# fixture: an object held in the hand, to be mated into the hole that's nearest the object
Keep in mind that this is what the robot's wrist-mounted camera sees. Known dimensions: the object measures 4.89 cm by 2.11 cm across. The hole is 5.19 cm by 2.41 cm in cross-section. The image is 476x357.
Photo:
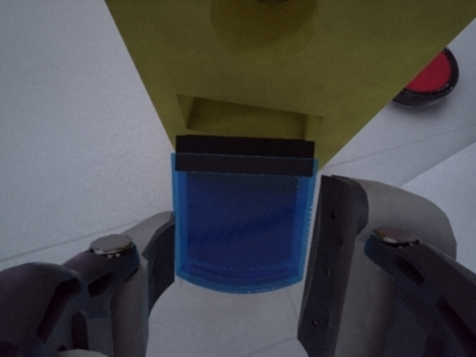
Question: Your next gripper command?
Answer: Tilt the object's tail end 6.4 degrees left and 23.1 degrees towards the camera, pivoting on its leading end. Shift the object 3.2 mm away from the camera. Then guide it straight in.

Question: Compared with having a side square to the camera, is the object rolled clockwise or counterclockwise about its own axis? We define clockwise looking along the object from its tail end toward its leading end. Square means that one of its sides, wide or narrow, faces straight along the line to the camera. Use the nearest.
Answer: clockwise

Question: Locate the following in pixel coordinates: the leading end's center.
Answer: (244, 138)

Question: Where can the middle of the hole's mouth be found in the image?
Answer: (247, 123)

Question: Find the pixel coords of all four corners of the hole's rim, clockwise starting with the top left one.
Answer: (175, 93), (325, 116), (304, 147), (186, 128)

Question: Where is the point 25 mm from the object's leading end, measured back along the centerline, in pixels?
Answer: (241, 205)

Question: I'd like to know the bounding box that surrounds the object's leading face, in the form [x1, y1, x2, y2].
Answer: [175, 133, 315, 142]

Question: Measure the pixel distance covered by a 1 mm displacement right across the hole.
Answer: 2.6

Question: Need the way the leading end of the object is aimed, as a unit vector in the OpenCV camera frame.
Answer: [0.04, -1.00, -0.08]

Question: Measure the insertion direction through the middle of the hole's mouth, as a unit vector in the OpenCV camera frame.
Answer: [0.15, -0.94, 0.32]

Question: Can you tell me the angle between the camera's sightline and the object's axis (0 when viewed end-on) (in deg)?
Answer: 85.4

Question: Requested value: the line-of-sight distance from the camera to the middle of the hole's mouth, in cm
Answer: 10.0 cm

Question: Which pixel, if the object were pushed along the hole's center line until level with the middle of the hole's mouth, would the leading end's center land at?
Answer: (247, 119)

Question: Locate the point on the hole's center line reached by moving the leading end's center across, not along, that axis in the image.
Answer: (244, 142)
